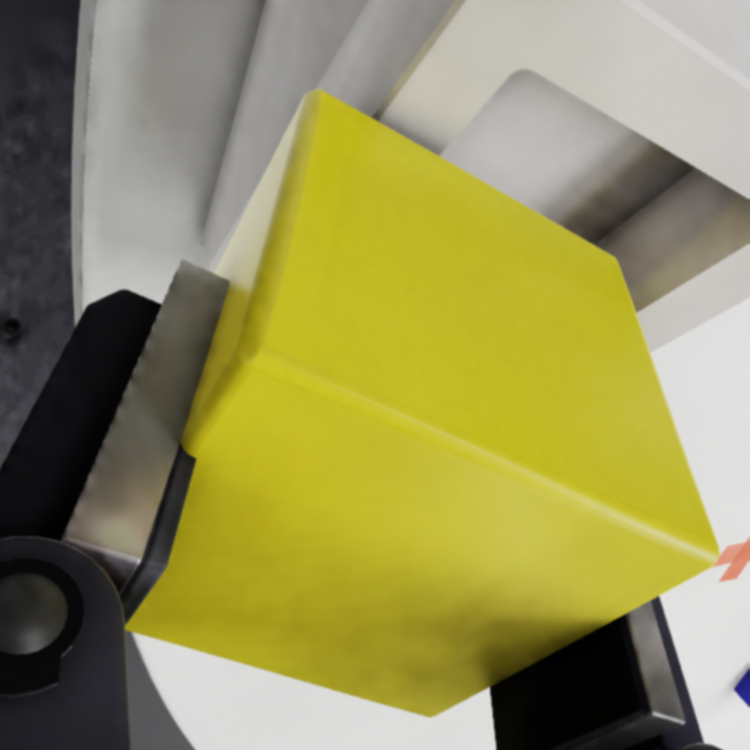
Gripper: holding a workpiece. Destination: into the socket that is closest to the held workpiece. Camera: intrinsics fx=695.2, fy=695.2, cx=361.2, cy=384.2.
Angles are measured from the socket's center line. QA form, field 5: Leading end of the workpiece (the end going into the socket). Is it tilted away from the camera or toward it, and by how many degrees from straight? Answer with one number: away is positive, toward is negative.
15°
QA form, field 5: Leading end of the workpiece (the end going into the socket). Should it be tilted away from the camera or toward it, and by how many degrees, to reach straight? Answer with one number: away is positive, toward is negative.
-15°
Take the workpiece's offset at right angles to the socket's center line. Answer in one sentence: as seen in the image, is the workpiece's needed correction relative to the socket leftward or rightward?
Its needed correction is rightward.
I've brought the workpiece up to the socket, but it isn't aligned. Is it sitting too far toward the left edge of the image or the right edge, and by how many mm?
The left edge, 24.1 mm
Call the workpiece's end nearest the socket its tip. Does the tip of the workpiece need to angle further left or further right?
Further right
